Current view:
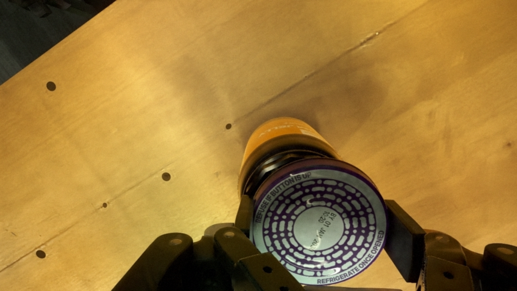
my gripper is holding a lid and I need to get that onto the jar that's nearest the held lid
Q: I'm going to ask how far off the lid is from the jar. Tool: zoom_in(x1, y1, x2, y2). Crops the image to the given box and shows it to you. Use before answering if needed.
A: zoom_in(210, 71, 430, 291)
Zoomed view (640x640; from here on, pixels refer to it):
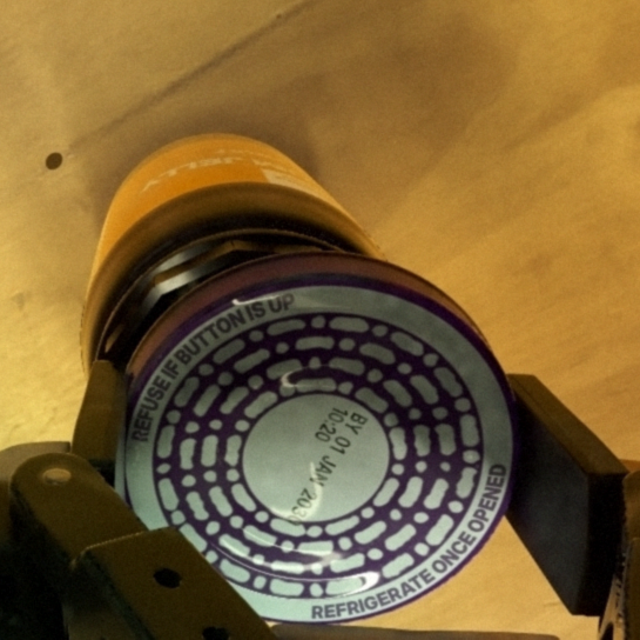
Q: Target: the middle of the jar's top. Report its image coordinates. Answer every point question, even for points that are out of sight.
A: [261, 408]
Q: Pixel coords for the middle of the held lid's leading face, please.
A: [308, 432]
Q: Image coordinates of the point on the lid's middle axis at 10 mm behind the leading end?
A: [317, 465]
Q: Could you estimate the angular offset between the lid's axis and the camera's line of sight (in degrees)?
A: 32
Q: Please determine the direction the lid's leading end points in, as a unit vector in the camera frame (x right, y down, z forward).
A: [0.03, -0.30, 0.95]
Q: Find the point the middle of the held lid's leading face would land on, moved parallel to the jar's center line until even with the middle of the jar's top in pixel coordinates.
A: [300, 414]
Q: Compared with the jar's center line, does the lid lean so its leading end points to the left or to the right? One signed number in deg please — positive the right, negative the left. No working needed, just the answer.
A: +3
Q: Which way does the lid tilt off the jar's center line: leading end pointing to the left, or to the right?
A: Right
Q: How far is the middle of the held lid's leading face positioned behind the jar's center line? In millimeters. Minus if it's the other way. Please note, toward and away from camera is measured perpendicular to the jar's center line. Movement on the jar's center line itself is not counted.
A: +3.3
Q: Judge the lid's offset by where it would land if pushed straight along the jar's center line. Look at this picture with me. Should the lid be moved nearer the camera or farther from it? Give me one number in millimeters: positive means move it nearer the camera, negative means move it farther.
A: +3.3 mm
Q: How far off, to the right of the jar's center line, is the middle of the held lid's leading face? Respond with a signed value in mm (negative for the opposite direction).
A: +6.3
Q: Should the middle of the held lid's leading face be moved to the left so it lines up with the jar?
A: Yes
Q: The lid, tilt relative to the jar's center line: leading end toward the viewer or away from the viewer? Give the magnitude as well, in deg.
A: 5° toward
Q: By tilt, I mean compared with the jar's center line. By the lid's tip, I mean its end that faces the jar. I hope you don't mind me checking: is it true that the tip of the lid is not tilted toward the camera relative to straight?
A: No
